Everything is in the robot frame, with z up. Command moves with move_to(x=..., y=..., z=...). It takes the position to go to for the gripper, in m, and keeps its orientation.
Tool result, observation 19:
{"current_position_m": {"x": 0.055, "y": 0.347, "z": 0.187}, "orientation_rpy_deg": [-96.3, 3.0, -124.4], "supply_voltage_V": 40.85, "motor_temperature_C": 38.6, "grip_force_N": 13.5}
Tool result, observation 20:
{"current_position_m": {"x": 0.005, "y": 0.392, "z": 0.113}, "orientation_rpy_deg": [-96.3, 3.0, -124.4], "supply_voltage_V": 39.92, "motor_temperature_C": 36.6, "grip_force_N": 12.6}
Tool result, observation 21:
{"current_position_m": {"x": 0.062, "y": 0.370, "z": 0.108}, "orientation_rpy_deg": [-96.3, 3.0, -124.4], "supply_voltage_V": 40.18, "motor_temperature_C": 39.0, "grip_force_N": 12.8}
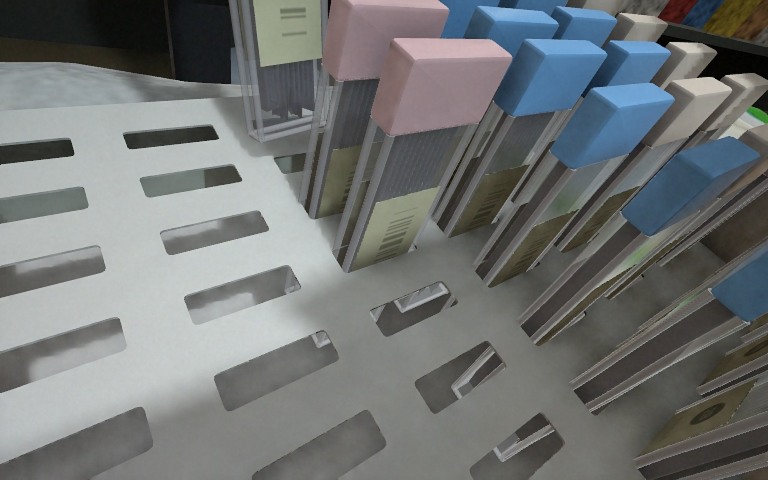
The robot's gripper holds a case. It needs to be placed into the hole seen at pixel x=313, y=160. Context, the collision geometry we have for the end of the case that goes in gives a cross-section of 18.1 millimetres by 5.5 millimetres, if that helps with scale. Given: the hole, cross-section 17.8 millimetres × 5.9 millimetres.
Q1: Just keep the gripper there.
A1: move_to(x=0.062, y=0.370, z=0.108)
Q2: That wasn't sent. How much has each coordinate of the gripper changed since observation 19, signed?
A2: {"x": 0.007, "y": 0.023, "z": -0.079}
